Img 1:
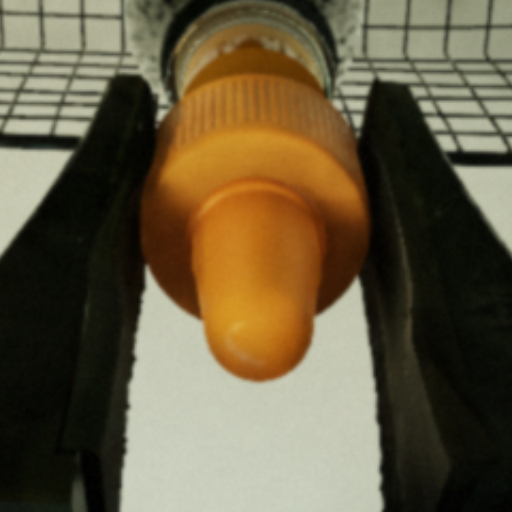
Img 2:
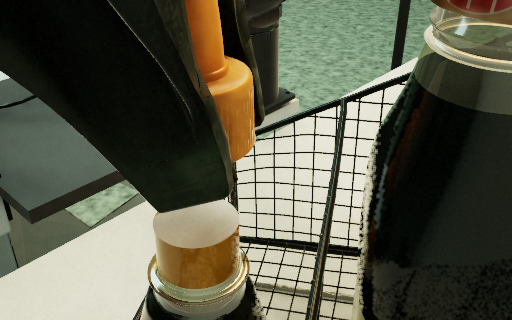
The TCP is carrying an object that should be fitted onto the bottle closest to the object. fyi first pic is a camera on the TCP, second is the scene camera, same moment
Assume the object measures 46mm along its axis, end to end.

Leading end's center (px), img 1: (252, 175)
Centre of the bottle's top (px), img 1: (253, 119)
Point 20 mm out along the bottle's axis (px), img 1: (258, 166)
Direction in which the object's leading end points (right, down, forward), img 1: [0.01, -0.38, 0.93]
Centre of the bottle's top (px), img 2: (196, 220)
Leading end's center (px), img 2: (197, 140)
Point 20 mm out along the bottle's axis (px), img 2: (192, 162)
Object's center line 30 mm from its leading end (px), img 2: (190, 33)
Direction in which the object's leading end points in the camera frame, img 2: [0.00, 0.85, 0.52]
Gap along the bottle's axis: 26.6 mm
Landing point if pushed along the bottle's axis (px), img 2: (201, 218)
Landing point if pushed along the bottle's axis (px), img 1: (247, 111)
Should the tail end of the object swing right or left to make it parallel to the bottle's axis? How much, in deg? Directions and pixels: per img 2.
Left, 0.1°
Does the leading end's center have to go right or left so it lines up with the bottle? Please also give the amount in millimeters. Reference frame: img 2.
Left, 1.7 mm
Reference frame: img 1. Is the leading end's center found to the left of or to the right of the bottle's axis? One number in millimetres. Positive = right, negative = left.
-0.9
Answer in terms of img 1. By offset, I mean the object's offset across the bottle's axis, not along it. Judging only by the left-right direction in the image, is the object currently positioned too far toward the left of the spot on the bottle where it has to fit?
Yes
